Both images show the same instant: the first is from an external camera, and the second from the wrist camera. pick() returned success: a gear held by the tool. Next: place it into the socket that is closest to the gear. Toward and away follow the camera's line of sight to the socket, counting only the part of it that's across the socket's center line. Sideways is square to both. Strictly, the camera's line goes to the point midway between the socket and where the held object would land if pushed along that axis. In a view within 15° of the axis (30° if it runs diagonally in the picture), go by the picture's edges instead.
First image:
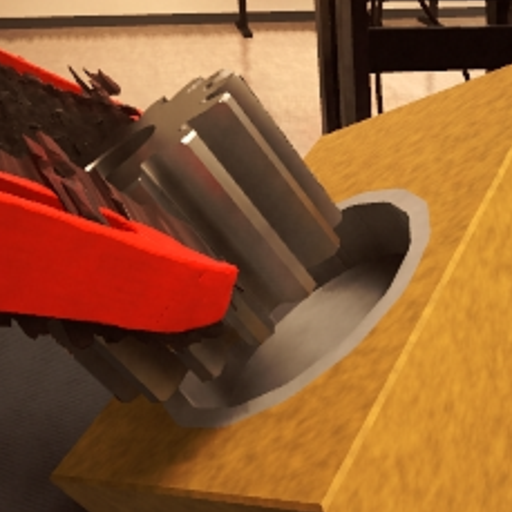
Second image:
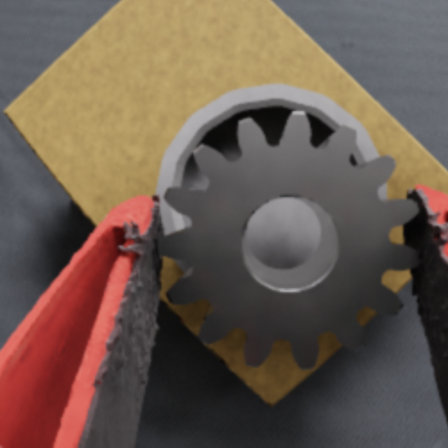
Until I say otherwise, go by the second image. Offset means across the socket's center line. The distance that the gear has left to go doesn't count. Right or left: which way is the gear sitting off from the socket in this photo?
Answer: right

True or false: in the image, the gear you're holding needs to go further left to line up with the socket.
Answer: True

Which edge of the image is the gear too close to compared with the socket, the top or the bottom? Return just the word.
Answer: bottom

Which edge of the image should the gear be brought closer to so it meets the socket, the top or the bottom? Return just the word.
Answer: top
